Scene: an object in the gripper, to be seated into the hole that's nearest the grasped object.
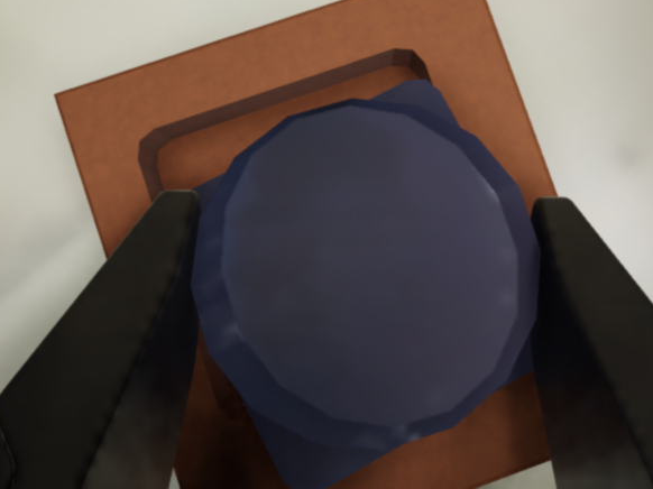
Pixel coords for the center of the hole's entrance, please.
(323, 230)

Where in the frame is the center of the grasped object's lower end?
(364, 278)

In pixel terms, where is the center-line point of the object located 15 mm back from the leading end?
(367, 270)

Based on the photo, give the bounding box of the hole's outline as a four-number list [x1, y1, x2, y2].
[130, 40, 518, 430]

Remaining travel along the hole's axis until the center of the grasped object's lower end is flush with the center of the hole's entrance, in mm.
Hard to tell when looking along the axis: probably 0 to 10 mm. A look from the side would help.

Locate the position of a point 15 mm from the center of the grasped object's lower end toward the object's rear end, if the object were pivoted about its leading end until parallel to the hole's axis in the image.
(364, 281)

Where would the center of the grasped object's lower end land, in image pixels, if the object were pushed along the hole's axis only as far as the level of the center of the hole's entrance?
(364, 277)

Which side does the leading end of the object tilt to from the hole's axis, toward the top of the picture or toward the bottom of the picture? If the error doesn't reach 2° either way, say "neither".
Down

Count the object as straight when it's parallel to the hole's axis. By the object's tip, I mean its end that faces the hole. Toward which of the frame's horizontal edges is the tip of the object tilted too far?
Toward the bottom edge

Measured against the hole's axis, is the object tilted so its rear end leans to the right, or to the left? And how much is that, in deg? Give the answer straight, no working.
1.3° right

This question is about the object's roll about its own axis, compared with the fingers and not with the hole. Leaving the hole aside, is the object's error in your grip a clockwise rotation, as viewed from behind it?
No

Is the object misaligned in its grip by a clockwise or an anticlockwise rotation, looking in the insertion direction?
Anticlockwise

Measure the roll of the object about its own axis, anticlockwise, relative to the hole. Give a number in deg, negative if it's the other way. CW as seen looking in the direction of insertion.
+8.9

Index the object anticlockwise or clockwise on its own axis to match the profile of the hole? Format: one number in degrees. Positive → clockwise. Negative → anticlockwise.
+8.9

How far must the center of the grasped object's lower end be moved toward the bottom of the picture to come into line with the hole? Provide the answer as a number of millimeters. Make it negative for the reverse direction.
-7

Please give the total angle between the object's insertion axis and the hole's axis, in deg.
5.2
